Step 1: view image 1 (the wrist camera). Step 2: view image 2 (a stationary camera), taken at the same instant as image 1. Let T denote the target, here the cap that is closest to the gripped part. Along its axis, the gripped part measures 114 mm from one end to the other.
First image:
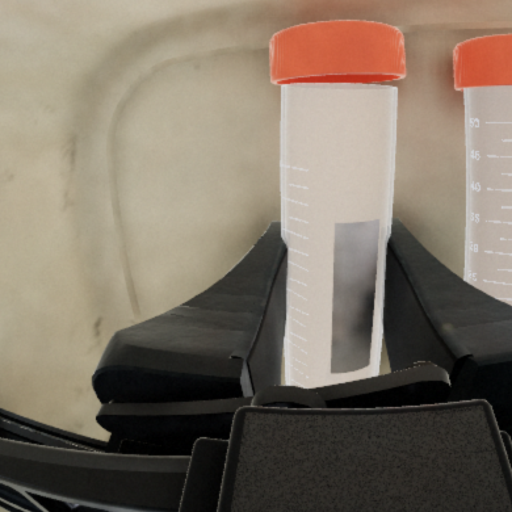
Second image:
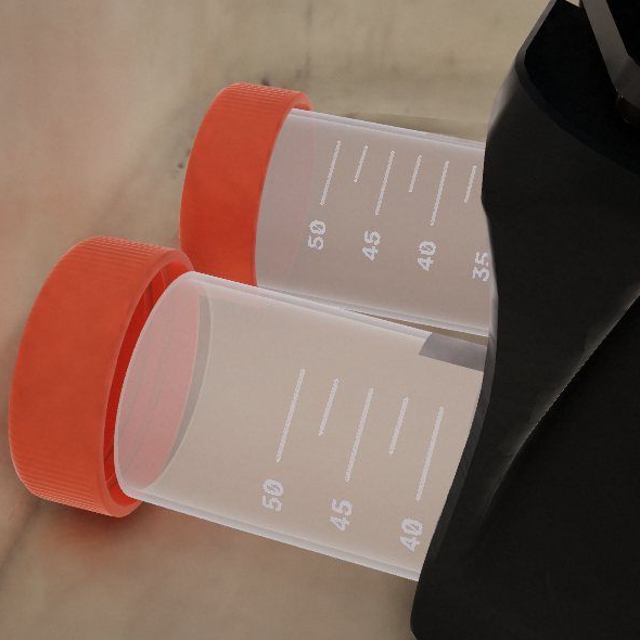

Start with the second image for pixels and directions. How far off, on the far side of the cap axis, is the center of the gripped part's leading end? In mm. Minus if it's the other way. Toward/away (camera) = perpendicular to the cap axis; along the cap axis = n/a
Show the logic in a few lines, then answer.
The second image: leading end at (167, 384), cap at (153, 383)
The first image: leading end at (339, 86), cap at (338, 79)
Let g be the gap along the axis, d the offset away from the second image's camera, and s the offset downward in the second image
s ≈ -0.2 mm
In the second image it looks 1.7 mm out along the axis: 0.95 g + 0.3 d = 1.7
In the first image it looks 0.2 mm across the axis (right is positive): 0.76 d - 0.65 s = 0.2
Solving: g = 1.8 mm, d = 0.1 mm
So: 0.1

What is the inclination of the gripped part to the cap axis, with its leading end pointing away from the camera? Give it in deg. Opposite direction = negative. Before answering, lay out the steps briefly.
Leading end at (167, 384)
30 mm back along its center line: (390, 446)
If it were straight, that would be at (395, 434)
The difference has a component of 1.1 px closer to the camera
At about 0.82 px/mm, that's 1.1 / 0.82 = 1.3 mm
Its back end leans asin(1.3 / 30) = 2° that way, so its leading end points farther from the camera
So: 2

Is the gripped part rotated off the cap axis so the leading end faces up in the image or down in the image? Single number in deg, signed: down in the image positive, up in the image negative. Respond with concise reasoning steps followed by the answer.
Leading end at (167, 384)
30 mm back along its center line: (390, 446)
If it were straight, that would be at (395, 434)
The difference has a component of 12.5 px down in the image
At about 8.15 px/mm, that's 12.5 / 8.15 = 1.5 mm
Its back end leans asin(1.5 / 30) = 3° that way, so its leading end points up in the image
So: -3
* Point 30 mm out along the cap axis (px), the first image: (343, 194)
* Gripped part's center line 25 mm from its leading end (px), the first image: (337, 182)
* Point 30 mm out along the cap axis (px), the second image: (380, 433)
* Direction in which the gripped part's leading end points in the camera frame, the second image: [-0.94, -0.24, 0.23]
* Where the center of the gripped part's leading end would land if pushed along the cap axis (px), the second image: (154, 381)
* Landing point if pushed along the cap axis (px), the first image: (339, 79)
